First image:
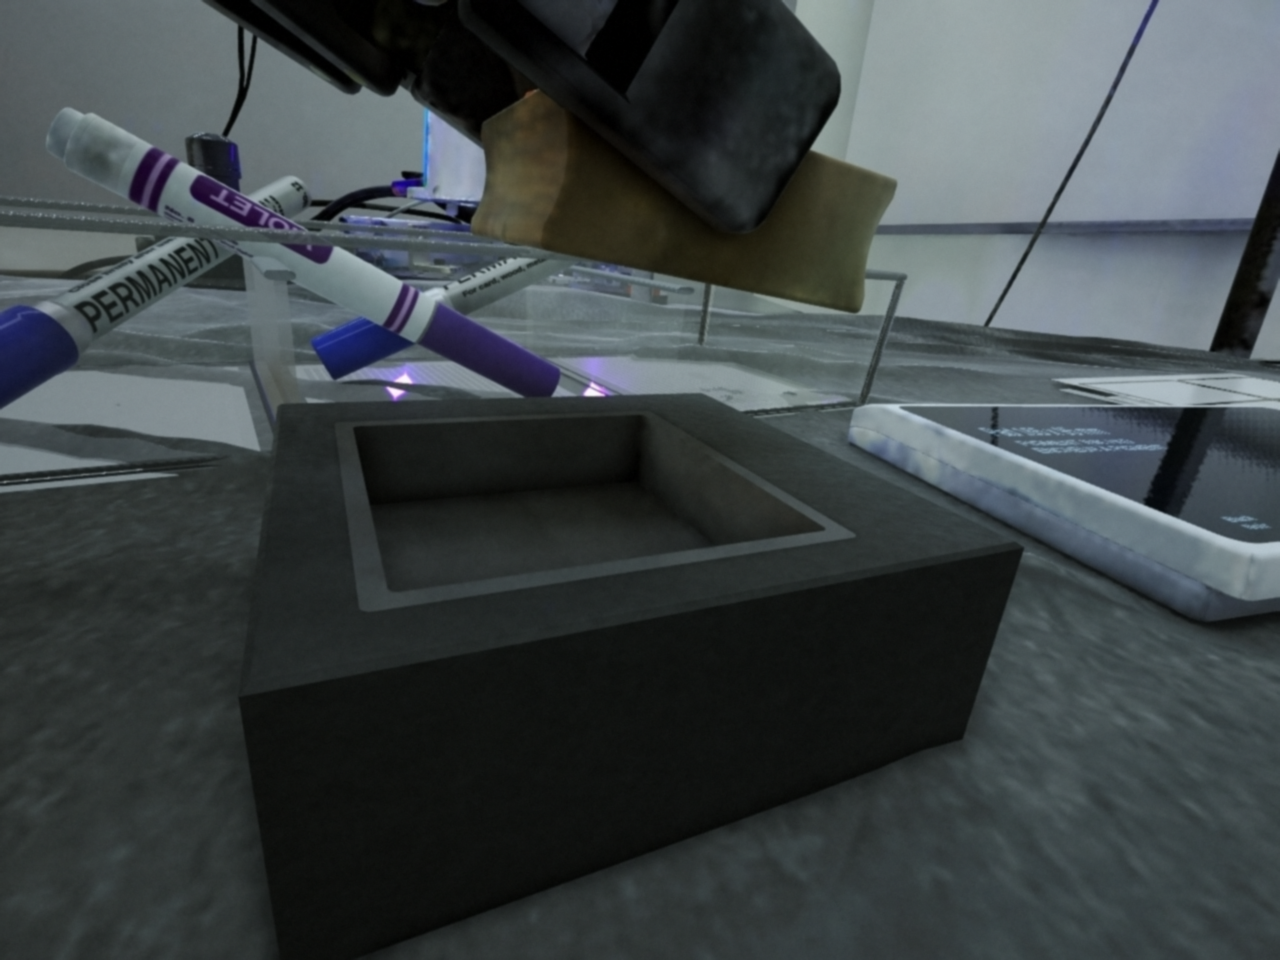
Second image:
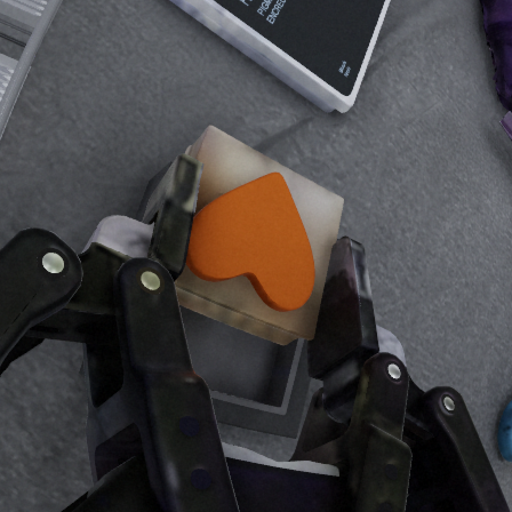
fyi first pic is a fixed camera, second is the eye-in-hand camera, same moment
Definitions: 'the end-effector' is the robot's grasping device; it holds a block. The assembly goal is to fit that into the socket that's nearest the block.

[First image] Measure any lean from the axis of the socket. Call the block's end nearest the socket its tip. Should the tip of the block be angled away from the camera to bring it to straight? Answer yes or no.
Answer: yes
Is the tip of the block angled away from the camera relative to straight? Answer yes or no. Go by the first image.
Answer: no
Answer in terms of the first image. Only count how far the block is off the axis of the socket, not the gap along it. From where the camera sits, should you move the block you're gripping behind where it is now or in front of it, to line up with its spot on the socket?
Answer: In front
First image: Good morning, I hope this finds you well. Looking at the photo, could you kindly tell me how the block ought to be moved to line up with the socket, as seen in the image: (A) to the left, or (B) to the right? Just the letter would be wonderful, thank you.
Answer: A
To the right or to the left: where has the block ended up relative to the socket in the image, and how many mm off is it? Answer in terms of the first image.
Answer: To the right, 10.4 mm
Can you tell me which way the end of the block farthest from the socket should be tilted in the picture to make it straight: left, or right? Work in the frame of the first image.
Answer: Left
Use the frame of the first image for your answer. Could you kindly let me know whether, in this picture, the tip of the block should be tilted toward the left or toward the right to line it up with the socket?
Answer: The tip should be tilted toward the right.
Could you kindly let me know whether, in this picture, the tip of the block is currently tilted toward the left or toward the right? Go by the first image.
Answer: The tip is tilted toward the left.
